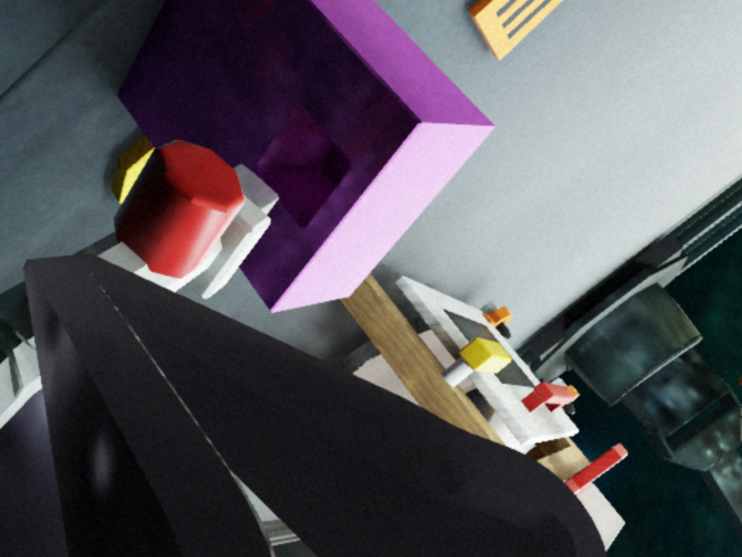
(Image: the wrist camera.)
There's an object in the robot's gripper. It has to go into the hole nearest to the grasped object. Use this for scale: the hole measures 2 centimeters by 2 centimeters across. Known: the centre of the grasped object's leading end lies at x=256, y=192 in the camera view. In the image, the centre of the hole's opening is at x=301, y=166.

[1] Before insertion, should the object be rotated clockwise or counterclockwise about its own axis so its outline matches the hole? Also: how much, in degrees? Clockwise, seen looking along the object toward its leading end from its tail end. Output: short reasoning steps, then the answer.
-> Across its leading end, its midline runs from x=242, y=180 to x=270, y=205
Matched to the hole, that would run from x=241, y=180 to x=270, y=205
So it's rolled about 0°
Answer: 0°
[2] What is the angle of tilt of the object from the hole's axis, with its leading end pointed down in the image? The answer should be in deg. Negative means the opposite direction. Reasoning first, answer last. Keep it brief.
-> Leading end at x=256, y=192
50 mm back along its center line: x=105, y=287
If it were straight, that would be at x=30, y=203
The difference has a component of 83.2 px down in the image
At about 6.69 px/mm, that's 83.2 / 6.69 = 12.4 mm
Its tail end leans asin(12.4 / 50) = 14° that way, so its leading end points up in the image
Answer: -14
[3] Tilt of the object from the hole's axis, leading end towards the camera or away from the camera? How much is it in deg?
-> 16° away
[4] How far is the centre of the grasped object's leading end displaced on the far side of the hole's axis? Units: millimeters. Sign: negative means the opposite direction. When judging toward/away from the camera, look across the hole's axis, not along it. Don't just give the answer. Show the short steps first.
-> Leading end at x=256, y=192, hole at x=301, y=166
Gap along the axis ≈ 20.3 mm
Pushed straight in, it lands at x=320, y=189
Its miss has a component of 18.8 px towards the camera
Scale that way ≈ 3.56 px/mm
Offset = 18.8 / 3.56 = 5.3 mm
Answer: -5.3
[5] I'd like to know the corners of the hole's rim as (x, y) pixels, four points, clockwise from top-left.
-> x=299, y=101, x=353, y=165, x=302, y=231, x=254, y=168
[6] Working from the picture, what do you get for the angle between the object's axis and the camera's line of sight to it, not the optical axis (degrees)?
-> 31
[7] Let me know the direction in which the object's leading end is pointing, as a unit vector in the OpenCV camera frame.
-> [0.42, -0.35, 0.84]
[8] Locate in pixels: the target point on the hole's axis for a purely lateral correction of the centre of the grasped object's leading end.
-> x=236, y=167
